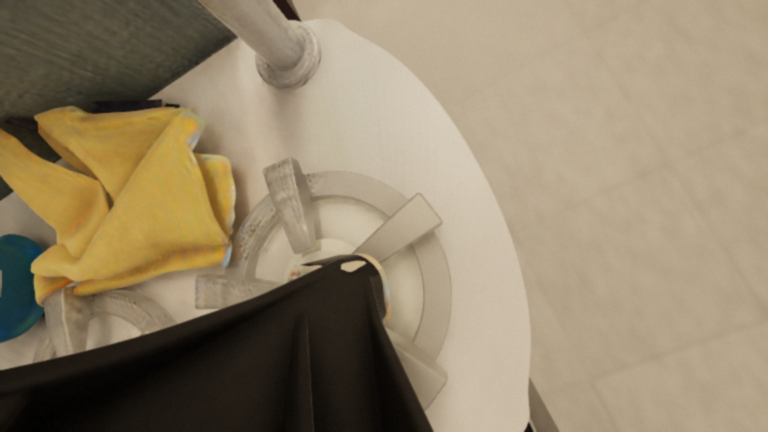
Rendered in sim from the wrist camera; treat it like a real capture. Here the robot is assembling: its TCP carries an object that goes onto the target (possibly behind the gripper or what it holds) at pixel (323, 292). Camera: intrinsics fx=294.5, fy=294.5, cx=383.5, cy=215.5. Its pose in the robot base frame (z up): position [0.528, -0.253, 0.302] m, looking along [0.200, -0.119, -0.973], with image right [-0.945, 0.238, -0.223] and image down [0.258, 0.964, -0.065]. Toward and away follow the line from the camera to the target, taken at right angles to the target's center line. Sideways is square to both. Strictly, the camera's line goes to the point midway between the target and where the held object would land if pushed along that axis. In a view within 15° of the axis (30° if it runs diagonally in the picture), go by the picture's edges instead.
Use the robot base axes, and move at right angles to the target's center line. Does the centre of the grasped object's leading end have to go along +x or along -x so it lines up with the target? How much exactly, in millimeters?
+x, 30.0 mm

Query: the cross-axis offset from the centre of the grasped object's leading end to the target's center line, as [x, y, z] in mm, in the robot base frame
[30.0, 0.0, 0.0]

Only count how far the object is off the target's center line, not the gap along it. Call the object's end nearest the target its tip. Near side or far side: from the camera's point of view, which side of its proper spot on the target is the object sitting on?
Near side

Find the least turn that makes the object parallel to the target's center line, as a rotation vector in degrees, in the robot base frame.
[7, -27, 0]

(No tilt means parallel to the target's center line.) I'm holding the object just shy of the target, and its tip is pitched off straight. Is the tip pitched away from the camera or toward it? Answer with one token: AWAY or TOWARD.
TOWARD

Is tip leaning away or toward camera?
toward

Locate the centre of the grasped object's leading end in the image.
[363, 288]

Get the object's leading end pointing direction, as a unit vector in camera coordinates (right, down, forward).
[0.60, -0.16, 0.78]

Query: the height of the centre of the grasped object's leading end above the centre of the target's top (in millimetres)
25.2 mm

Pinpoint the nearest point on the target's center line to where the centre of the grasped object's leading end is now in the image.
[299, 302]

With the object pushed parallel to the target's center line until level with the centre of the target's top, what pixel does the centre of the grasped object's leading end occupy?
[378, 279]

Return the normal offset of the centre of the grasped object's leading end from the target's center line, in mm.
30.0 mm
